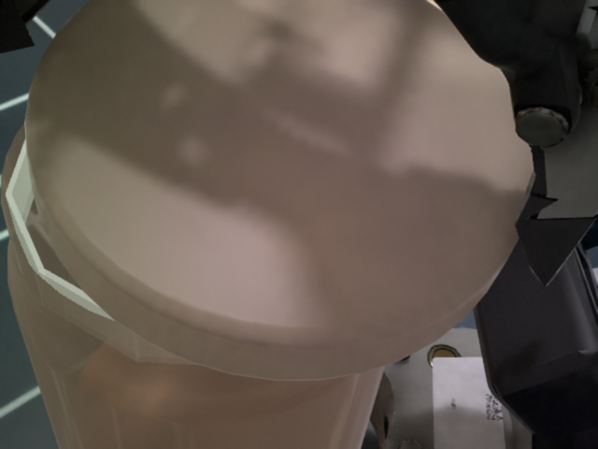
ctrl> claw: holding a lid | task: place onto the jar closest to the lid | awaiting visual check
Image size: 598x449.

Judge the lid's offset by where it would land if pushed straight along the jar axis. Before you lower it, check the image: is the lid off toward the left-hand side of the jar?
No
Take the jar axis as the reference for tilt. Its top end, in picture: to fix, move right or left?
left
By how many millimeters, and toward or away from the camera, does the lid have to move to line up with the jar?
12.5 mm away from the camera.
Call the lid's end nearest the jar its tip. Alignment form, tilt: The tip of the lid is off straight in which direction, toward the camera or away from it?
The tip is off straight by 7.6° away from the camera.
